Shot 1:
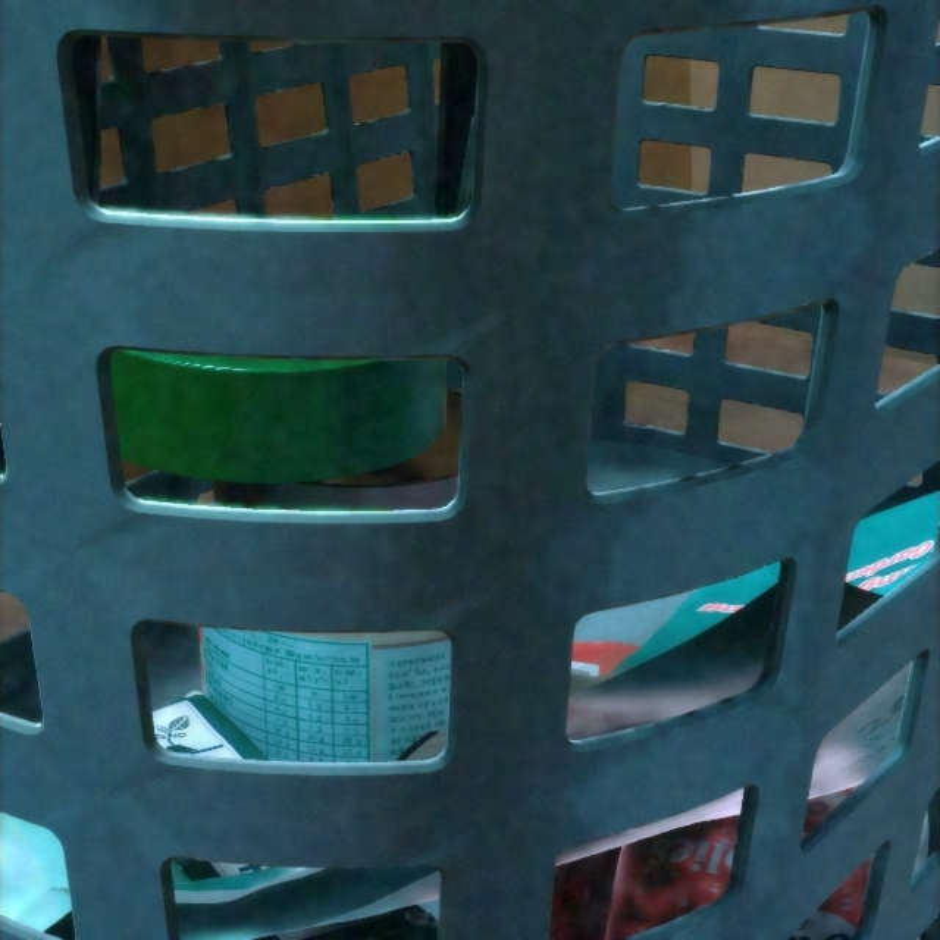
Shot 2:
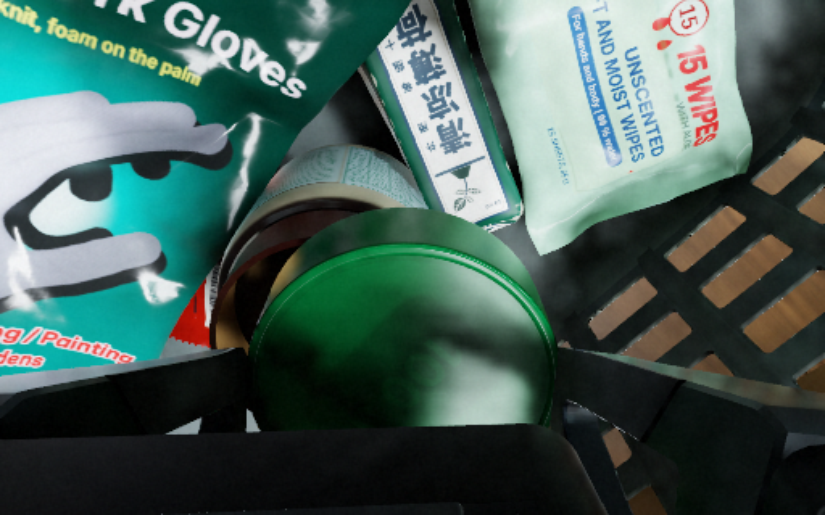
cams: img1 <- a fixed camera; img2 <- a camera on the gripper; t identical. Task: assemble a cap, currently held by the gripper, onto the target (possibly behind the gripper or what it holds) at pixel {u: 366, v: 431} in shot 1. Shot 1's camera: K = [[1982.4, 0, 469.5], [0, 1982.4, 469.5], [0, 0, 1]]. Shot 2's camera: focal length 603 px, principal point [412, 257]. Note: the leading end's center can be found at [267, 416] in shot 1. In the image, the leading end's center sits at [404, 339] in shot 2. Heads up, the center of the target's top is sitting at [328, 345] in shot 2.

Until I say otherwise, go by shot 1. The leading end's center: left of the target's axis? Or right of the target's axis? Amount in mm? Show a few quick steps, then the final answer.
Leading end at [267, 416], target at [366, 431]
Gap along the axis ≈ 5.5 mm
Pushed straight on, it lands at [268, 443]
Its miss has a component of 97.9 px left
Scale that way ≈ 5.27 px/mm
Offset = 97.9 / 5.27 = 18.6 mm
Answer: left, 18.6 mm

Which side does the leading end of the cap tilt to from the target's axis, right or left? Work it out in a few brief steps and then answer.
Leading end at [267, 416]
10 mm back along its center line: [267, 366]
If it were straight, that would be at [265, 365]
The difference has a component of 1.6 px right
At about 5.41 px/mm, that's 1.6 / 5.41 = 0.3 mm
Its rear end leans asin(0.3 / 10) = 2° that way, so its leading end points left
Answer: left

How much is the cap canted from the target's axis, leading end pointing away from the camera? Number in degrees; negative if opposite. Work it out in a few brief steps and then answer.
If it were straight, the cap would be seen about 71° from end-on
It's seen about 70° from end-on
Its rear end leans 71 - 70 = 1° toward the camera, so its leading end points away from the camera
Answer: 1

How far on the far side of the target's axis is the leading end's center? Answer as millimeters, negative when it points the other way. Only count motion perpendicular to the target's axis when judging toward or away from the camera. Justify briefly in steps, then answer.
Shot 1: leading end at [267, 416], target at [366, 431]
Shot 2: leading end at [404, 339], target at [328, 345]
Let g be the gap along the axis, d the offset away from shot 1's camera, and s the offset to the right in shot 1
s ≈ -18.6 mm
In shot 1 it looks 3.0 mm out along the axis: 0.94 g + 0.34 d + 0.01 s = 3.0
In shot 2 it looks -3.9 mm out along the axis: 0.54 g + 0.83 d + 0.11 s = -3.9
Solving: g = 5.5 mm, d = -5.8 mm
Answer: -5.8
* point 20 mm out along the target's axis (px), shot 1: [364, 331]
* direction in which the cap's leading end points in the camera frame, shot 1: [-0.04, 0.93, 0.37]
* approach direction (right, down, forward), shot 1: [-0.01, 0.93, 0.36]
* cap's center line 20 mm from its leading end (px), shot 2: [404, 388]
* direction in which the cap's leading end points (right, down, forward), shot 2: [-0.01, -0.40, 0.92]
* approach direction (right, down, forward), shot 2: [-0.04, -0.41, 0.91]
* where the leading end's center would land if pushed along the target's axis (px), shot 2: [403, 327]

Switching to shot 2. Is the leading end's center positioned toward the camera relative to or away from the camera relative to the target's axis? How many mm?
toward, 6.2 mm
